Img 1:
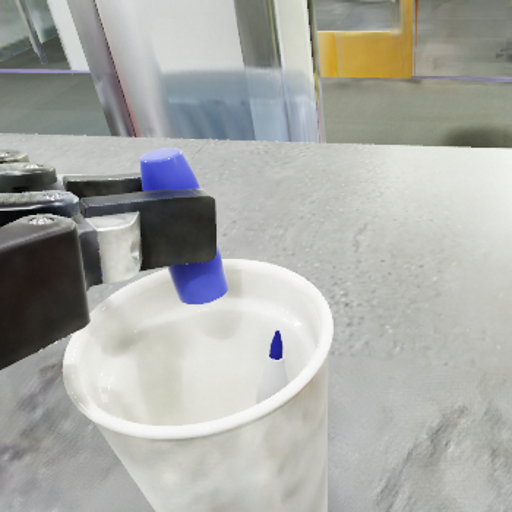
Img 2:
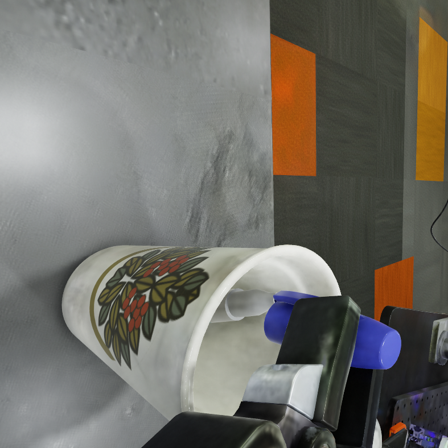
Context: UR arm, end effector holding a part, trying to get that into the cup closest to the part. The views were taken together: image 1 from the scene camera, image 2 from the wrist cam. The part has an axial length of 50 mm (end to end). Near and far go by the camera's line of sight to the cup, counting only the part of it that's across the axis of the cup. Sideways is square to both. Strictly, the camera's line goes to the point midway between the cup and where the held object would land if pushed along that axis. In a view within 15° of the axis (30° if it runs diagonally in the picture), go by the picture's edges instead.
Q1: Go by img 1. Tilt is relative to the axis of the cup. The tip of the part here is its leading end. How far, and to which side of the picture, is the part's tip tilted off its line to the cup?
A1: 2° to the right
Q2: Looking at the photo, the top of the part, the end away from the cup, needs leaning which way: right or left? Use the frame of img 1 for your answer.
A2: right
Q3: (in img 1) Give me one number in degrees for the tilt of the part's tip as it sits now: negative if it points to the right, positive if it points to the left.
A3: -2°
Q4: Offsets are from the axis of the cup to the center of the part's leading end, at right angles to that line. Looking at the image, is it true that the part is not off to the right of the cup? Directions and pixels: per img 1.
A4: No
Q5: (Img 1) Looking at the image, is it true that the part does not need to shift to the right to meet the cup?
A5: Yes
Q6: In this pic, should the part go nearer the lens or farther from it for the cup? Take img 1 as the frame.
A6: Nearer
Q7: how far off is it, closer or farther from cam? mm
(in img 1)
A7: farther, 17 mm
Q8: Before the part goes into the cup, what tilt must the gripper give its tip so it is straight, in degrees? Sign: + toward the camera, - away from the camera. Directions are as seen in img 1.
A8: -4°
